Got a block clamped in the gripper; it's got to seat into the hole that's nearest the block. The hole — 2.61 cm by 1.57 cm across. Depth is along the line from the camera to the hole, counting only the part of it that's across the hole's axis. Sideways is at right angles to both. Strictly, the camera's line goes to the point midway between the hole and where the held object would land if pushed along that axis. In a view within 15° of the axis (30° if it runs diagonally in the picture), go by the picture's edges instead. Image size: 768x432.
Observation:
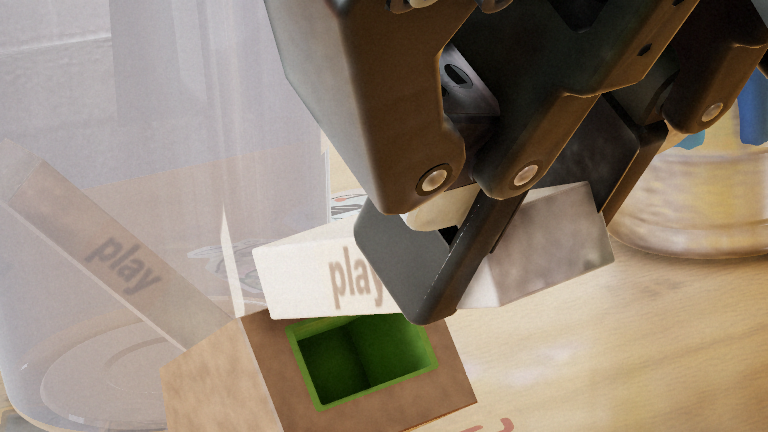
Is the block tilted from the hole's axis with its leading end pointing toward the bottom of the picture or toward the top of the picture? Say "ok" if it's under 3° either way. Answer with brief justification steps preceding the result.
Leading end at [314, 266]
50 mm back along its center line: [457, 251]
If it were straight, that would be at [436, 185]
The difference has a component of 67.6 px toward the bottom of the picture
At about 5.94 px/mm, that's 67.6 / 5.94 = 11.4 mm
Its tail end leans asin(11.4 / 50) = 13° that way, so its leading end points toward the top of the picture
Answer: Up
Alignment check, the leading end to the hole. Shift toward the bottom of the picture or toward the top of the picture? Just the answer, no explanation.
Down
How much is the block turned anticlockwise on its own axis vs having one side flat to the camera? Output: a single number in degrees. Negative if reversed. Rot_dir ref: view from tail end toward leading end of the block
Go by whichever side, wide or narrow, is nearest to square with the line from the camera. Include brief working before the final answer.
Across its leading end, its midline runs from [303, 231] to [324, 301]
Square to the camera, that would run from [310, 229] to [317, 302]
So it's rolled about 12° anticlockwise
Answer: +12
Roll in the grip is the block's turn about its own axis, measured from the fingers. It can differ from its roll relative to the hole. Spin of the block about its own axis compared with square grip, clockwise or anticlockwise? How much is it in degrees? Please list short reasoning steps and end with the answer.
Across its leading end, its midline runs from [303, 231] to [324, 301]
Square in the fingers, that would run from [304, 231] to [323, 301]
So it's rolled about 1° anticlockwise
Answer: Anticlockwise, 1°
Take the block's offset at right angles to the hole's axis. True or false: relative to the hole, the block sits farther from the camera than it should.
False
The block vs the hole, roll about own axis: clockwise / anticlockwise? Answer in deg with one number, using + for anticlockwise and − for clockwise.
+1
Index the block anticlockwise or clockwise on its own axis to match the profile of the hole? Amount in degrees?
Clockwise, 1°
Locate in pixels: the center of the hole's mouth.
[363, 347]
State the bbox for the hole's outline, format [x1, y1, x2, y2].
[291, 291, 432, 406]
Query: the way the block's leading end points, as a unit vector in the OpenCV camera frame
[-0.52, 0.07, 0.85]
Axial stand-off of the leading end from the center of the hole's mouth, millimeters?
4.6 mm
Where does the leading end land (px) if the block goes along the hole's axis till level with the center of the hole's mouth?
[304, 272]
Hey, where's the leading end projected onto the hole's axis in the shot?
[373, 342]
